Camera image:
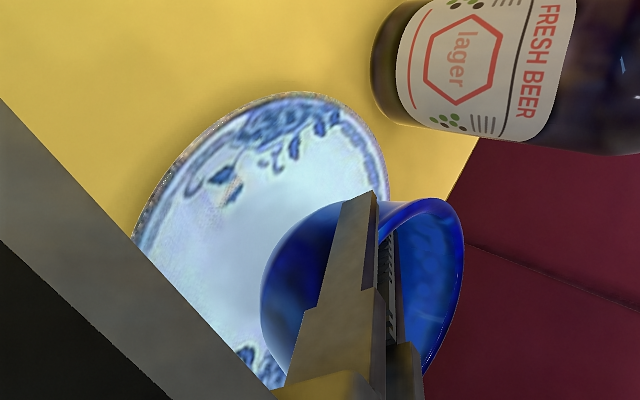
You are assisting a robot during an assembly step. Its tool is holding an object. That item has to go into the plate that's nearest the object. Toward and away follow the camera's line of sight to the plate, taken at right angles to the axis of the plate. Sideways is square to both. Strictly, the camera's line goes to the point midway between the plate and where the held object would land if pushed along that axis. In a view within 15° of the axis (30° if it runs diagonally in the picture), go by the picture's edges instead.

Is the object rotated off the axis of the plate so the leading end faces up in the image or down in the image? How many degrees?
1° up
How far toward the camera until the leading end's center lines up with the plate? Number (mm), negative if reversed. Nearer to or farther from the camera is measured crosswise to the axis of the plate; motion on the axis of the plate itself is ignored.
+0.9
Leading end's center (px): [309, 271]
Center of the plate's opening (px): [294, 265]
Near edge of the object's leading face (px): [269, 249]
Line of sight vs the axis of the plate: 50°
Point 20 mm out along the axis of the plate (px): [323, 280]
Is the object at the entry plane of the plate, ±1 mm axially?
No
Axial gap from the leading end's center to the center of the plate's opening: 9.5 mm
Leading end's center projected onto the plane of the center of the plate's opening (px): [296, 263]
